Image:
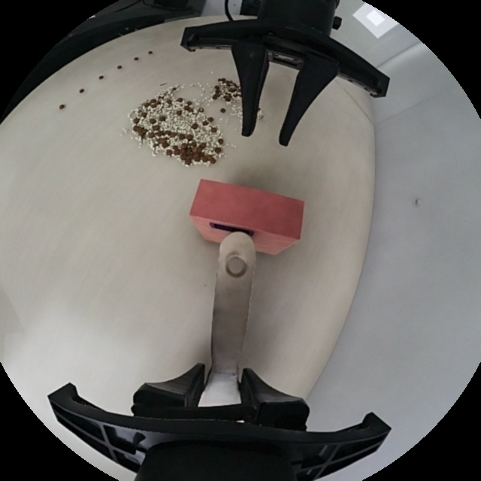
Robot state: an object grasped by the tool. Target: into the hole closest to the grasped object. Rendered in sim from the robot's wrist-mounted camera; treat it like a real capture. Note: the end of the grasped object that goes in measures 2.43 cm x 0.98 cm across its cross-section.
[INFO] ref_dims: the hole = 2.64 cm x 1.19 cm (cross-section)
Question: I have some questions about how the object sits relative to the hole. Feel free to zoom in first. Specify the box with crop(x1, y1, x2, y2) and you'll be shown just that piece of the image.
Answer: crop(150, 160, 350, 360)
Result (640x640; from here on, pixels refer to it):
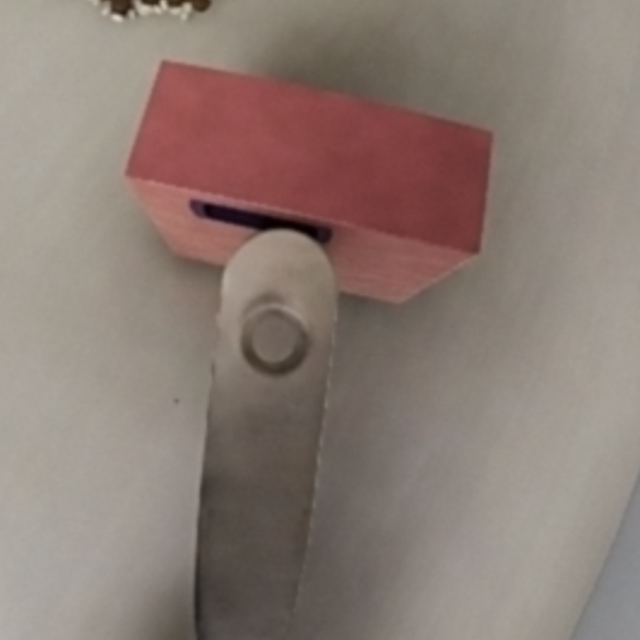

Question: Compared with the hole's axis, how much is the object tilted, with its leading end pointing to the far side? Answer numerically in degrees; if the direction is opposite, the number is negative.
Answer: -5

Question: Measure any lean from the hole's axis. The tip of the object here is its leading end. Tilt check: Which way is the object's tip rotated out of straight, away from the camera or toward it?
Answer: The tip is rotated 5° toward the camera.

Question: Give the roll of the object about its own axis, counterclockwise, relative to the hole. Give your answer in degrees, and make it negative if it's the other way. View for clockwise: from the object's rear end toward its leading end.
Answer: -1

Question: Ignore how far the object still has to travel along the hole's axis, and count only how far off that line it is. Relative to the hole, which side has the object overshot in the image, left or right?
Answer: Right

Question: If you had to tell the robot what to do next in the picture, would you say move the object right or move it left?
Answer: I'd say move it left.

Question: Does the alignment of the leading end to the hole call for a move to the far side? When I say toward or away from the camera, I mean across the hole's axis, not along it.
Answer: Yes

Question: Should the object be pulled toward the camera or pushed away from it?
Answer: pushed

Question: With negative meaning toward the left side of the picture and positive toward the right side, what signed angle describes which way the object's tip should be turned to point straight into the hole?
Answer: +6°

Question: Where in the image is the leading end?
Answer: (286, 229)

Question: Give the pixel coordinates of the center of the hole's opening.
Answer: (260, 222)

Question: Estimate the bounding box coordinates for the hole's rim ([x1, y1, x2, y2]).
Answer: [201, 202, 319, 240]

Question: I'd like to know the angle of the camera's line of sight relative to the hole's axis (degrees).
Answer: 75

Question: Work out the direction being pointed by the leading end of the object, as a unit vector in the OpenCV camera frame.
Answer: [0.11, -0.99, 0.12]

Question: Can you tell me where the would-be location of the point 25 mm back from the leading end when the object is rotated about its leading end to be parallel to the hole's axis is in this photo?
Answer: (261, 345)

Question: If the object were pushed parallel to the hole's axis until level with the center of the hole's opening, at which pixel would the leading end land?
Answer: (289, 218)
